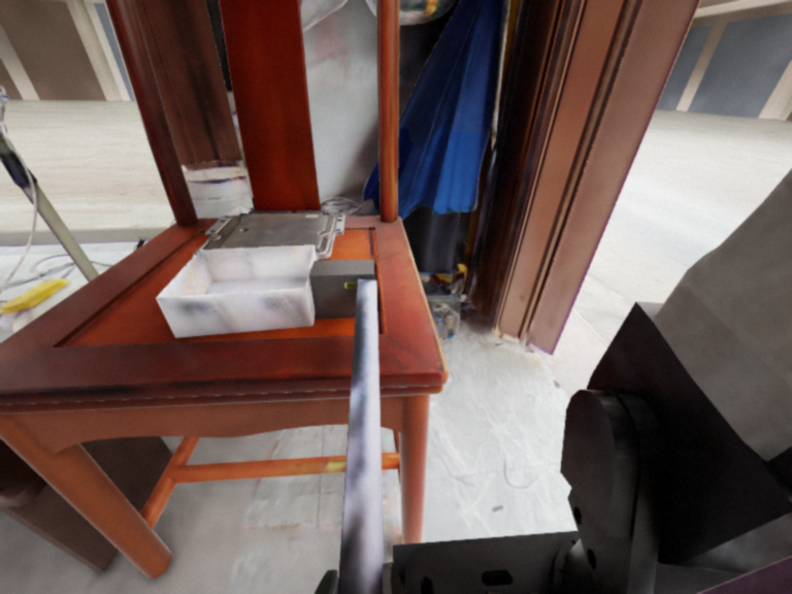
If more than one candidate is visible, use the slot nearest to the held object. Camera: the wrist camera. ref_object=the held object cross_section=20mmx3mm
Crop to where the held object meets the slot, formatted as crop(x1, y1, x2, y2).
crop(310, 230, 420, 340)
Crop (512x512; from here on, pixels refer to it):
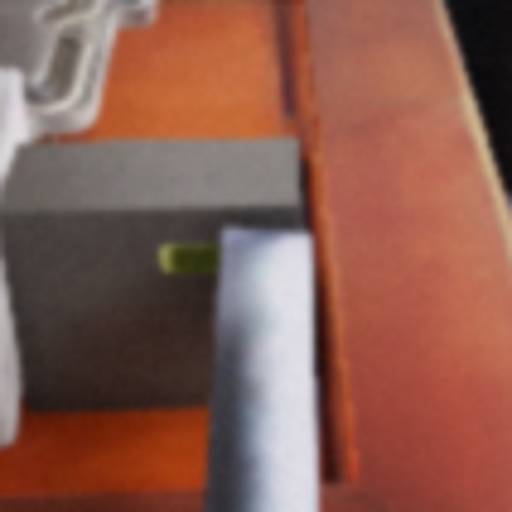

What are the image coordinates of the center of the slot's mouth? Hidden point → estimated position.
[219, 258]

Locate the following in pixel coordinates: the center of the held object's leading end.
[265, 236]

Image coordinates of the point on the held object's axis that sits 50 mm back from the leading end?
[263, 374]

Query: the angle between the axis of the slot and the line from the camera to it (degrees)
32°

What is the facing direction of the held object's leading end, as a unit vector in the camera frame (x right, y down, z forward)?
[-0.06, -0.59, 0.81]

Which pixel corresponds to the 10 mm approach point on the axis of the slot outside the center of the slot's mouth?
[217, 281]

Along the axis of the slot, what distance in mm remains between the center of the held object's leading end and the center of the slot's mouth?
3.3 mm

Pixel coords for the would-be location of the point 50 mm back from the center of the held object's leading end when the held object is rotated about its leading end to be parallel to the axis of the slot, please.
[263, 368]

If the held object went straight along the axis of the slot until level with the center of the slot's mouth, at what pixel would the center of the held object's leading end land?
[265, 228]

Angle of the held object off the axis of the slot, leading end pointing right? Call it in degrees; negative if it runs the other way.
0

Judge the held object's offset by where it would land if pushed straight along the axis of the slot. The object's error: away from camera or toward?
Toward the camera.

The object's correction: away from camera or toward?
Away from the camera.
